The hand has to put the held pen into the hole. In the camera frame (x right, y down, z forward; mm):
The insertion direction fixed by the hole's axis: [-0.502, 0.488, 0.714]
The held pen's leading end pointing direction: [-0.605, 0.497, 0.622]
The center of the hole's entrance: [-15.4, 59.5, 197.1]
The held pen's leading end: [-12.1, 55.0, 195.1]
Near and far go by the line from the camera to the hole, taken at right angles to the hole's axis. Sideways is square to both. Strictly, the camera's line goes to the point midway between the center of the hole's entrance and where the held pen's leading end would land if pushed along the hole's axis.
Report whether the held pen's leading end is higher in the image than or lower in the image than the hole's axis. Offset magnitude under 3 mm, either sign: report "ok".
ok
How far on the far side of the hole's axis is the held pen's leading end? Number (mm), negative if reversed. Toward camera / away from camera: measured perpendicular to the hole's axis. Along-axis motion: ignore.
2.1
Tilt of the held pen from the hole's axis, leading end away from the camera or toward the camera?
toward
